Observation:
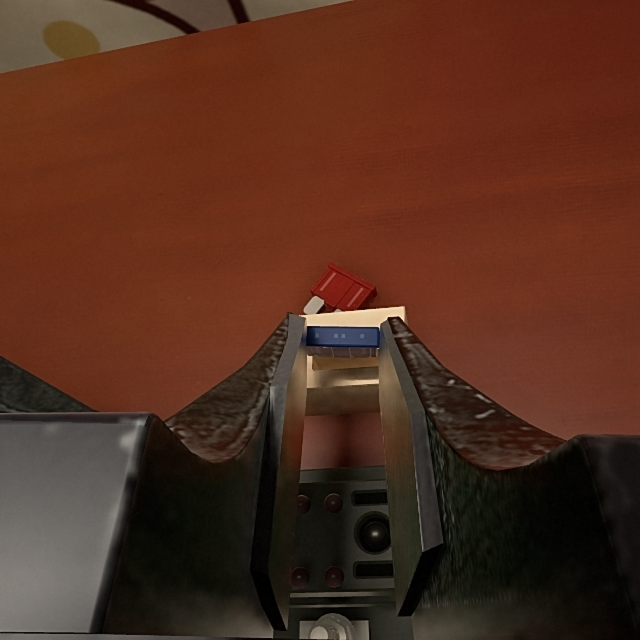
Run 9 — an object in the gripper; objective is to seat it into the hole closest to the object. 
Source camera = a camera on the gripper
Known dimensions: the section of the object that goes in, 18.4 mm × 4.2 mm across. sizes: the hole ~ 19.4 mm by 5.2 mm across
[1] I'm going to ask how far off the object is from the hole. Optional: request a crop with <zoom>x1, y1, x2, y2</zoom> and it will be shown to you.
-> <zoom>300, 260, 450, 410</zoom>
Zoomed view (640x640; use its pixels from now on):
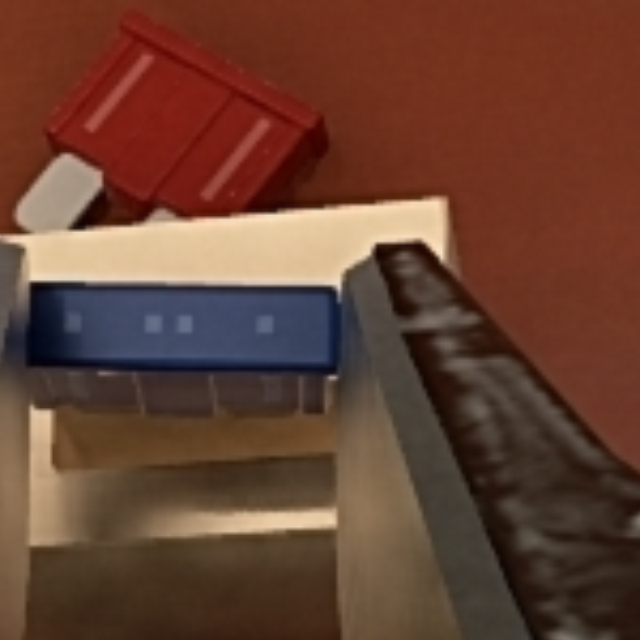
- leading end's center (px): (185, 411)
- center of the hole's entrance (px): (197, 425)
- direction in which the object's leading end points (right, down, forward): [0.08, 0.31, 0.95]
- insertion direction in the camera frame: [0.21, 0.47, 0.86]
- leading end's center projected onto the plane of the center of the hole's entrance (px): (191, 426)
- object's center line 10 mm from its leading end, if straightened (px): (156, 342)
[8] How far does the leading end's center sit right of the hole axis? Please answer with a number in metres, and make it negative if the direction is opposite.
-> 0.000
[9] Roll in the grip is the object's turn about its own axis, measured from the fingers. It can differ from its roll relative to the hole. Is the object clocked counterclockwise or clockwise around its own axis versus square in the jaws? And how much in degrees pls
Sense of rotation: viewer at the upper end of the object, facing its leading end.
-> 1° clockwise
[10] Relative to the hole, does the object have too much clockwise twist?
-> Yes.
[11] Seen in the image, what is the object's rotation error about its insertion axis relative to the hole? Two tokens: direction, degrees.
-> clockwise 3
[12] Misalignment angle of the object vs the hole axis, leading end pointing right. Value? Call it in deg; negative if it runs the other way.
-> -3
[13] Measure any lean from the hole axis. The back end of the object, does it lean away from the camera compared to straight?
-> No
